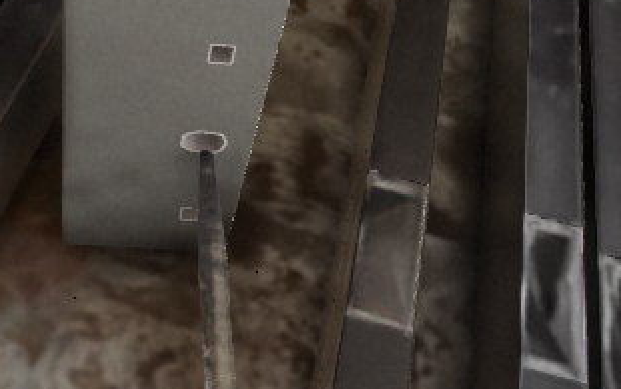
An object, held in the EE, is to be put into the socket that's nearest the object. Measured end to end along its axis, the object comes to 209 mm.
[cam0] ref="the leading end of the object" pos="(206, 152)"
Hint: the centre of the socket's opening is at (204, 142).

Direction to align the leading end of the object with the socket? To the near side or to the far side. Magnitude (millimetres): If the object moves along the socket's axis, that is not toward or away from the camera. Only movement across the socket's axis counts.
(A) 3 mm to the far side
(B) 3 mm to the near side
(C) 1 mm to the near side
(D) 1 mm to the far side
B
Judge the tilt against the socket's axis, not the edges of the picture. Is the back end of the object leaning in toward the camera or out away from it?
toward
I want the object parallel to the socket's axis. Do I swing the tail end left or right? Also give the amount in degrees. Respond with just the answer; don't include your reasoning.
1° left
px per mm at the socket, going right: 3.8
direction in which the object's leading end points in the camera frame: [-0.07, -0.67, 0.74]
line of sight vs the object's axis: 37°
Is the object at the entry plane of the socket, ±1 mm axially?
yes
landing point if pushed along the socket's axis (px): (206, 150)
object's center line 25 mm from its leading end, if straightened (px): (209, 228)
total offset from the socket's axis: 3 mm
